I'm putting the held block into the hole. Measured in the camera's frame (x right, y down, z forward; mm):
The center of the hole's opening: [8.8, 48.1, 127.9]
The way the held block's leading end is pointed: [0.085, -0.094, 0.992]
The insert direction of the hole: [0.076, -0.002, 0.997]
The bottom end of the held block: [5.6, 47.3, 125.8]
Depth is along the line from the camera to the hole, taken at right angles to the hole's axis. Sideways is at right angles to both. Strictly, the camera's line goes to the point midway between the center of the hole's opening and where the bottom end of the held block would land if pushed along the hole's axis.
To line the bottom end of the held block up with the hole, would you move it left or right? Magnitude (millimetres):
right, 3 mm
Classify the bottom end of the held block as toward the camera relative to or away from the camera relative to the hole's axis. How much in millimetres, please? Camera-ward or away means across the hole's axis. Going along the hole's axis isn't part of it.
toward, 1 mm
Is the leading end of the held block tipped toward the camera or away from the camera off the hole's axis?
toward
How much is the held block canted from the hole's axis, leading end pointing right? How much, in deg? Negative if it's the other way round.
0
